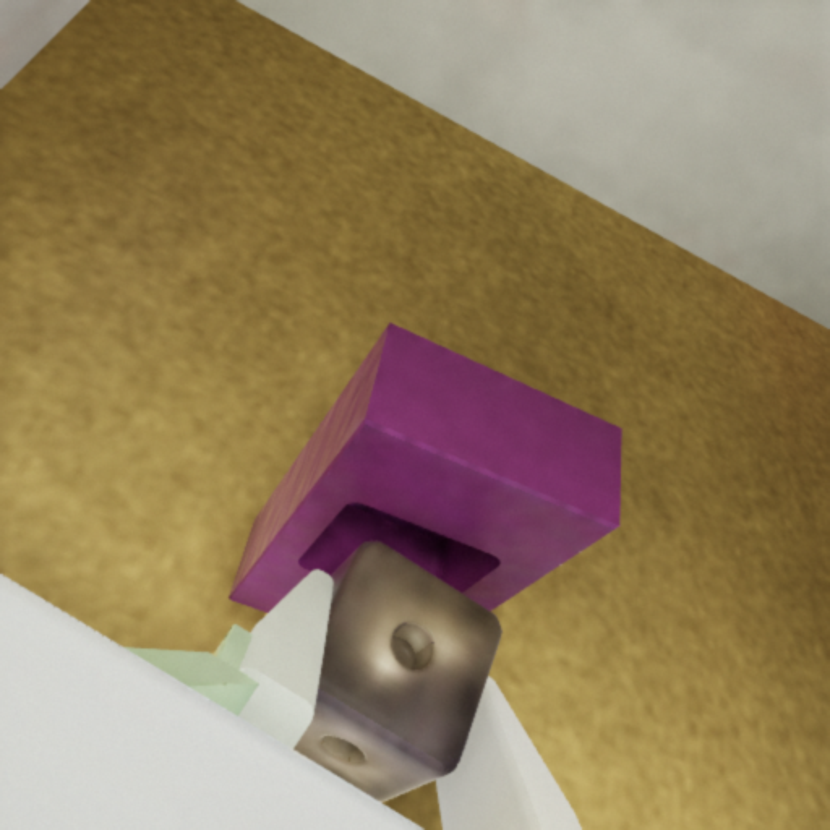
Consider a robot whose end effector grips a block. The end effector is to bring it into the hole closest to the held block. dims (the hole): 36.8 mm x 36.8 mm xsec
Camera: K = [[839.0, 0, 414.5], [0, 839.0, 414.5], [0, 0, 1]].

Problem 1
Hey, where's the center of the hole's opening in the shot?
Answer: (395, 562)
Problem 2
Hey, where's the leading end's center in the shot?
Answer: (406, 603)
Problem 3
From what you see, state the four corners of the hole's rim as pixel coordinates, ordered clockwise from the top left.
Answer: (350, 499), (506, 560), (431, 615), (294, 565)
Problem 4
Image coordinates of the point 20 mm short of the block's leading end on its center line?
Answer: (371, 682)
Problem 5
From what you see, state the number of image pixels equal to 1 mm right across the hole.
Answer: 4.4
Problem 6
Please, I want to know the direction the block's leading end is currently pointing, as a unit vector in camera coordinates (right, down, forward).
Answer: [0.34, -0.66, 0.67]
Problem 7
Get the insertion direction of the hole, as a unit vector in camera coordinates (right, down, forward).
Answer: [0.17, -0.78, 0.61]
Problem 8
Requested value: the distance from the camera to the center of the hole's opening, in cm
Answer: 19.3 cm
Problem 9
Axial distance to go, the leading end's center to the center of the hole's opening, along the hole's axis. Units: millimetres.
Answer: 9 mm
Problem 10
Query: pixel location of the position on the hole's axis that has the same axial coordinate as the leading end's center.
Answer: (387, 599)
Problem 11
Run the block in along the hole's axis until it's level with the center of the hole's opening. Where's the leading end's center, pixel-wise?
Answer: (413, 566)
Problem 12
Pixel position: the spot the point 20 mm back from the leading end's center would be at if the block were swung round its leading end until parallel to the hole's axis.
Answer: (389, 692)
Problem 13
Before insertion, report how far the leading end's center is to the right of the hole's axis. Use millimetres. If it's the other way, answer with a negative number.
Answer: 4
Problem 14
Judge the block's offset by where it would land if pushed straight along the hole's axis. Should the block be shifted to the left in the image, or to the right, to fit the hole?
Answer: It should be shifted to the left.
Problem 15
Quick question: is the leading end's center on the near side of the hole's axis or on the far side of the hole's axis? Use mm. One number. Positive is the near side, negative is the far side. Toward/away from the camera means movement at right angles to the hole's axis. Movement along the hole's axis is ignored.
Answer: 0
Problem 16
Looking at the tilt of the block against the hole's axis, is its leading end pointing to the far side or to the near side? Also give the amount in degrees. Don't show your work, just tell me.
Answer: Far side, 6°
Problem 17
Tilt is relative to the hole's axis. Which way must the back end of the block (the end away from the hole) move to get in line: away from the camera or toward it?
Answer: Away from the camera
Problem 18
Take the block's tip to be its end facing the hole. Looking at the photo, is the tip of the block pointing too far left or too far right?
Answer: It's pointing too far right.
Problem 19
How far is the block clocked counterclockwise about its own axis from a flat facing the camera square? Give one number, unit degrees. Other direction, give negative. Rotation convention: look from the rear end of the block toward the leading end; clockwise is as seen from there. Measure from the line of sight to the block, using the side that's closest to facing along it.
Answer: -15
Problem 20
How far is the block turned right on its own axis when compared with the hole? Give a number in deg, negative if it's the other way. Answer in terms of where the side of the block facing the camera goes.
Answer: 1
